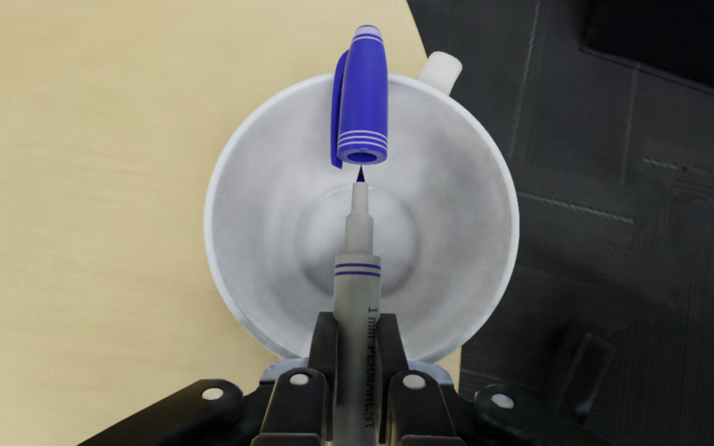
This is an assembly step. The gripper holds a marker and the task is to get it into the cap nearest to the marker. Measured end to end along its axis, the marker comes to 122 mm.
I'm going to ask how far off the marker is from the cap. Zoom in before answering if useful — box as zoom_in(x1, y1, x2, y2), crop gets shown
zoom_in(300, 130, 410, 240)
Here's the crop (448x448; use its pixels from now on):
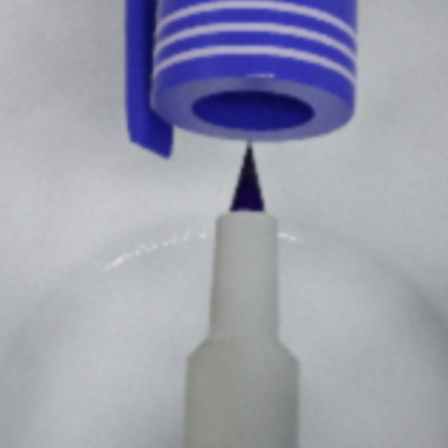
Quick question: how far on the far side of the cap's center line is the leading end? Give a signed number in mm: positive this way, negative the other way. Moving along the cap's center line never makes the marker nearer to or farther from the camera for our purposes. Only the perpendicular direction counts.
3.0
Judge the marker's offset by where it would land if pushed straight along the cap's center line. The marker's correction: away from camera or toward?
Toward the camera.
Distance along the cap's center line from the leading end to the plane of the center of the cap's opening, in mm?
1.5 mm
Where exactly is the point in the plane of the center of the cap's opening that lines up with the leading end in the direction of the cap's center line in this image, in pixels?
(250, 121)
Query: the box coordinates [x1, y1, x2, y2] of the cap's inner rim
[191, 90, 314, 130]
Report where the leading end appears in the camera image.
(249, 138)
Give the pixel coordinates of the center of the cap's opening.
(252, 111)
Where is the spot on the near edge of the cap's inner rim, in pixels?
(253, 90)
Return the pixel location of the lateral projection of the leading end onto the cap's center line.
(252, 127)
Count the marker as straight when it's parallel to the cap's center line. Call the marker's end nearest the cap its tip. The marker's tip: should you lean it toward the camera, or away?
toward
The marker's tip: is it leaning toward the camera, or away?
away
